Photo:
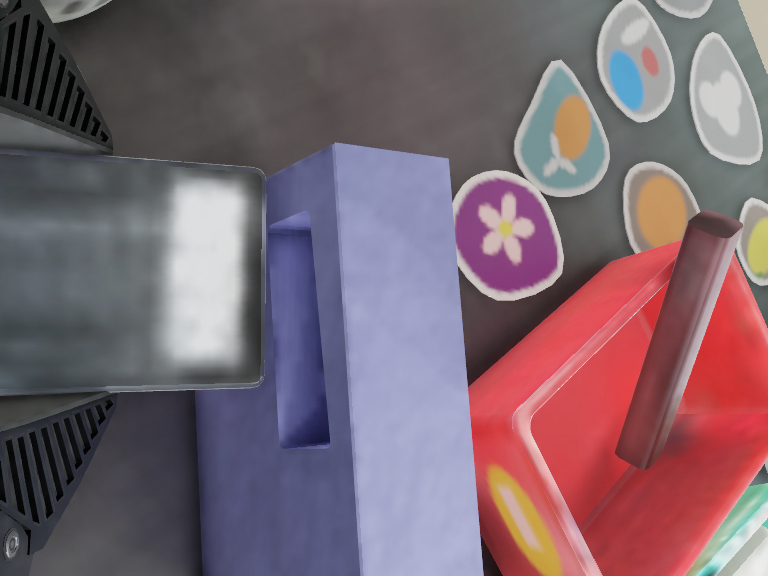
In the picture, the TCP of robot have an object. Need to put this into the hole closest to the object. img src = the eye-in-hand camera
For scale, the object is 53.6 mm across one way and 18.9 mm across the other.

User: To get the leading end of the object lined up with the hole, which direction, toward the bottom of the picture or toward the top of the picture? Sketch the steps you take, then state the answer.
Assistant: Leading end at [257, 277], hole at [297, 330]
Gap along the axis ≈ 9.8 mm
Pushed straight in, it lands at [291, 278]
Its miss has a component of 52.3 px toward the top of the picture
Scale that way ≈ 3.91 px/mm
Offset = 52.3 / 3.91 = 13.4 mm
Answer: down
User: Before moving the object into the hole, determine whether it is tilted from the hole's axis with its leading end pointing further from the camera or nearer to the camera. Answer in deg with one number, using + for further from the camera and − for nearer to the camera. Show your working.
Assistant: If it were straight, the object would be seen about 62° from end-on
It's seen about 74° from end-on
Its rear end leans 74 - 62 = 12° further from the camera, so its leading end points nearer to the camera
Answer: -12
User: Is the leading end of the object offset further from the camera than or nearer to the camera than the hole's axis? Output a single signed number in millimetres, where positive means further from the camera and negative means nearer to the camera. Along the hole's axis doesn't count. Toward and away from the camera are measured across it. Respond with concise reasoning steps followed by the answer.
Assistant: Leading end at [257, 277], hole at [297, 330]
Gap along the axis ≈ 9.8 mm
Pushed straight in, it lands at [291, 278]
Its miss has a component of 6.0 px further from the camera
Scale that way ≈ 1.99 px/mm
Offset = 6.0 / 1.99 = 3.0 mm
Answer: 3.0
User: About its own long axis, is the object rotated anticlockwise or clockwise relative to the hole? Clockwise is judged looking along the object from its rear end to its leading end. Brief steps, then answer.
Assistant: Across its leading end, its midline runs from [255, 381] to [260, 172]
Matched to the hole, that would run from [260, 382] to [255, 175]
So it's rolled about 10° clockwise
Answer: clockwise
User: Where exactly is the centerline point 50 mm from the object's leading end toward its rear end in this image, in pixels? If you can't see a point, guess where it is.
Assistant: [44, 272]
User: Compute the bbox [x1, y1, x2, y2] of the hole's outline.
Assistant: [268, 213, 329, 448]
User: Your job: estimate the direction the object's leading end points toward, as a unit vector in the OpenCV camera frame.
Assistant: [0.91, 0.02, 0.41]
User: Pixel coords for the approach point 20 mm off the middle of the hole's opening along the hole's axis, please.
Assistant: [225, 331]
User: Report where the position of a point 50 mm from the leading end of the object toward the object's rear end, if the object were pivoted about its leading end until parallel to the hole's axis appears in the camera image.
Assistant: [52, 270]
